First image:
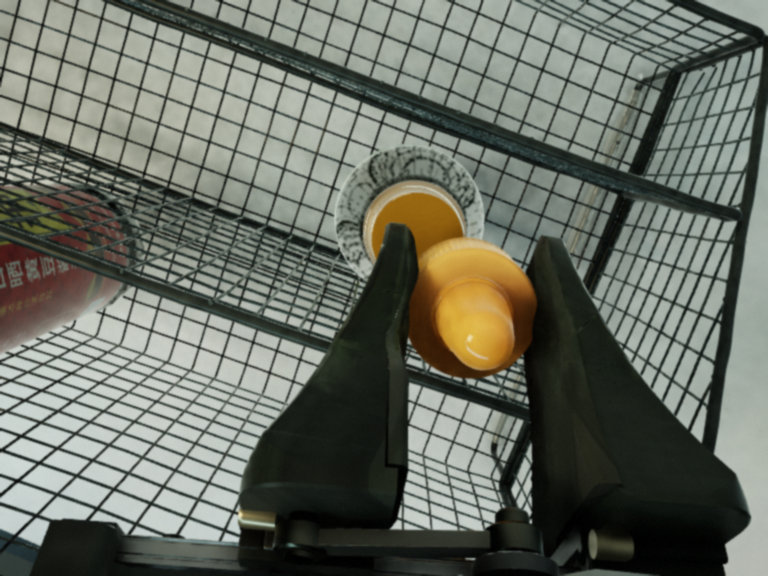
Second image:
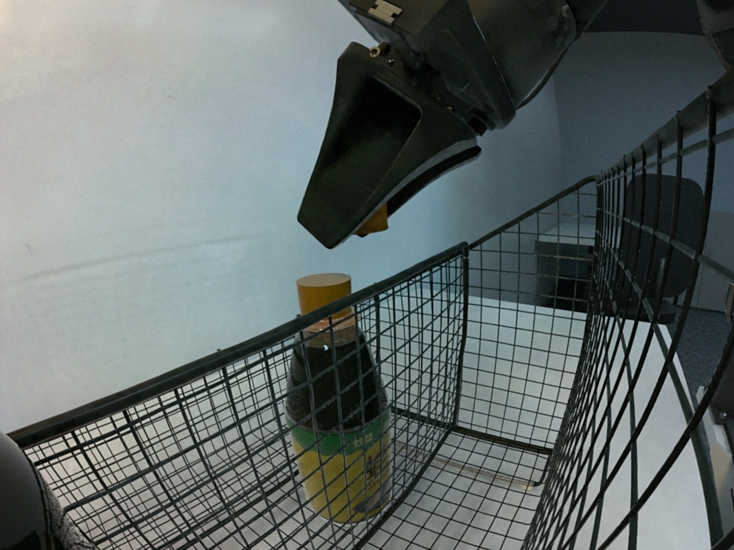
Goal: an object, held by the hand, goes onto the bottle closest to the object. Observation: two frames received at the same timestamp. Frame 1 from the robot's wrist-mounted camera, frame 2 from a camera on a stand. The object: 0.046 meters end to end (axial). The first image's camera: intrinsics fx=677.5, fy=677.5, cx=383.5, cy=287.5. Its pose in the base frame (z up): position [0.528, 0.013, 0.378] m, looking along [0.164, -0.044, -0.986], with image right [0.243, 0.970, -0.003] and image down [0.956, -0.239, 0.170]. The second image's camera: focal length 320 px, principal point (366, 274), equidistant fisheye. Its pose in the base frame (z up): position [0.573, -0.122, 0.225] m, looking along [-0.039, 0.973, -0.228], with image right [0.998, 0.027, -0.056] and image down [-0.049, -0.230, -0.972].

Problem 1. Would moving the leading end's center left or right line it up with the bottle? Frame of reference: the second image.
left
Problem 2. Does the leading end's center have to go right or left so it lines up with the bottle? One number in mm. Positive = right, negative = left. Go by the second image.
-16
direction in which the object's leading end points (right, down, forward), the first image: [0.03, -0.17, 0.99]
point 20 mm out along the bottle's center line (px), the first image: (421, 247)
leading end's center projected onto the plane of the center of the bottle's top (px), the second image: (357, 273)
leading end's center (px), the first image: (463, 299)
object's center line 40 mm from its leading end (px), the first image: (482, 338)
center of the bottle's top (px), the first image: (417, 239)
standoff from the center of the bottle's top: 20 mm
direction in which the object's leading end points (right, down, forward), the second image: [0.06, 0.97, 0.25]
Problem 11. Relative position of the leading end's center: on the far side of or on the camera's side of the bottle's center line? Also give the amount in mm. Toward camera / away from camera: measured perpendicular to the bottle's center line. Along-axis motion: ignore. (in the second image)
far side, 5 mm
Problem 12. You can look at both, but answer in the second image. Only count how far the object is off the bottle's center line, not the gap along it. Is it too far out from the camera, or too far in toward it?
Too far out from the camera, 5 mm.
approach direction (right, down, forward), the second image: [0.06, 0.97, 0.23]
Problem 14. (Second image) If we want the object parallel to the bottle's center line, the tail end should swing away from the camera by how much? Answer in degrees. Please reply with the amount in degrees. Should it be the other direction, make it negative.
1.2
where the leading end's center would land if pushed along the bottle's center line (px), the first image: (455, 285)
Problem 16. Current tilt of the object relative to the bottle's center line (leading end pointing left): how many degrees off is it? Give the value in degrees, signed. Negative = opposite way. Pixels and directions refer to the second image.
-0.5
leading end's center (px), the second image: (354, 230)
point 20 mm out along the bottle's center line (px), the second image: (319, 235)
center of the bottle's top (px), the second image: (323, 279)
